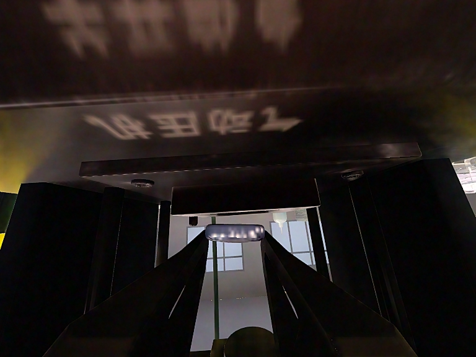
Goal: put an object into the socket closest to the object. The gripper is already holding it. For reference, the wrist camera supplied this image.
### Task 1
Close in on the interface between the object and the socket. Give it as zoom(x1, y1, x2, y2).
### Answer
zoom(160, 120, 320, 280)
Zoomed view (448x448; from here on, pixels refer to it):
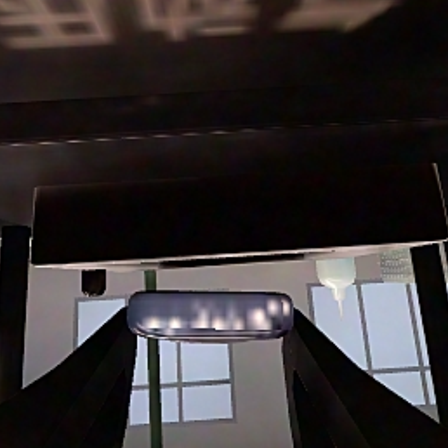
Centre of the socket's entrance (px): [235, 261]
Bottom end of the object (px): [209, 294]
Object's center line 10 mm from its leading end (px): [208, 334]
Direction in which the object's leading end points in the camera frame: [0.01, -0.95, 0.33]
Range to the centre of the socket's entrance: 12.0 cm
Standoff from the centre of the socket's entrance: 8 mm
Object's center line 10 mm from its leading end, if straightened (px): [211, 334]
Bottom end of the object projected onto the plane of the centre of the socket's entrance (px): [207, 262]

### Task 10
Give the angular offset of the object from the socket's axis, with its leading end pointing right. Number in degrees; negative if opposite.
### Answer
4

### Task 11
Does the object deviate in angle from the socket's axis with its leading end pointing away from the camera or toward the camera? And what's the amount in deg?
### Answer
Away, 4 degrees

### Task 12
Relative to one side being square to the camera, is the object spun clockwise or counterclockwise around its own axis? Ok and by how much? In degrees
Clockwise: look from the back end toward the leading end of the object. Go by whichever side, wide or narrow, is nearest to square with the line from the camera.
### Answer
Clockwise, 2 degrees
